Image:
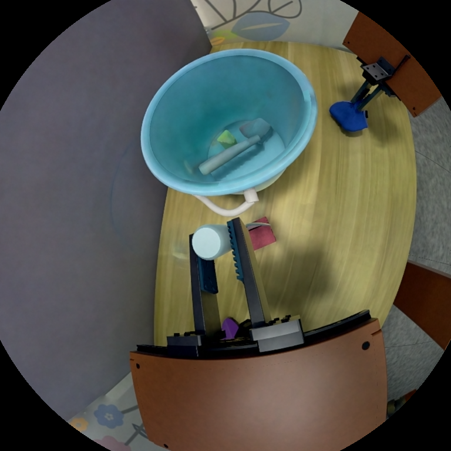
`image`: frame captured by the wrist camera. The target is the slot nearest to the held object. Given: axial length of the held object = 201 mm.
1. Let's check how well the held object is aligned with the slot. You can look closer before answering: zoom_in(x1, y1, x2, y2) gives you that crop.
zoom_in(180, 180, 280, 280)
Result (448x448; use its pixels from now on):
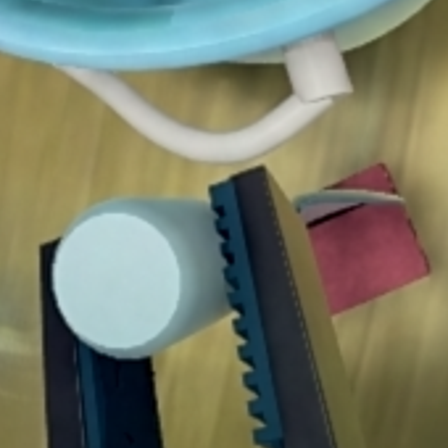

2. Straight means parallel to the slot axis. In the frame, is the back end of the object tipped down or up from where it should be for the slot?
up

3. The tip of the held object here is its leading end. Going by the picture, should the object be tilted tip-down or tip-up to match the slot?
tip-up
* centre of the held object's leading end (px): (314, 217)
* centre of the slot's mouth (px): (313, 217)
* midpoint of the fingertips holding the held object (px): (176, 239)
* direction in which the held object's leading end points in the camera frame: [0.28, 0.00, 0.96]
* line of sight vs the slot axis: 9°
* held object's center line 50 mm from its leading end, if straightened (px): (291, 225)
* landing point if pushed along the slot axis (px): (317, 216)
